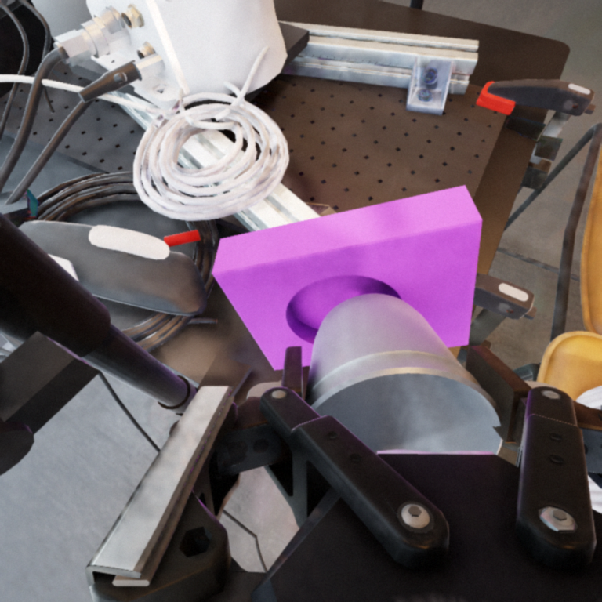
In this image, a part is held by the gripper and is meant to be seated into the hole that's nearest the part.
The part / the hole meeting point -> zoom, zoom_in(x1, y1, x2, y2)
zoom_in(170, 200, 500, 530)
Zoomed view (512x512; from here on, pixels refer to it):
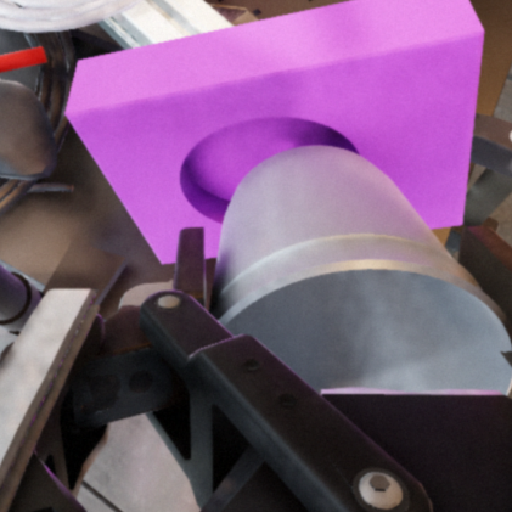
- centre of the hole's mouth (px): [270, 180]
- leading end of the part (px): [309, 213]
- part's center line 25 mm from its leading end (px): [320, 259]
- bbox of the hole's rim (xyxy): [179, 116, 363, 230]
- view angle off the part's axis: 36°
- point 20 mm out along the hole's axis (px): [273, 226]
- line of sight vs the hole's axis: 52°
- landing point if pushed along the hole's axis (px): [305, 187]

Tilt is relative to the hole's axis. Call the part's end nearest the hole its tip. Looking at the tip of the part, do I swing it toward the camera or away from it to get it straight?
Toward

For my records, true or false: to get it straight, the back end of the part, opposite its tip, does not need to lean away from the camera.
False

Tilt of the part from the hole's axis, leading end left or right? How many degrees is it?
3° left

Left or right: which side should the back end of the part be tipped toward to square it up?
Left

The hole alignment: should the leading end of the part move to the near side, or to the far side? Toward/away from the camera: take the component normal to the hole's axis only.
near side
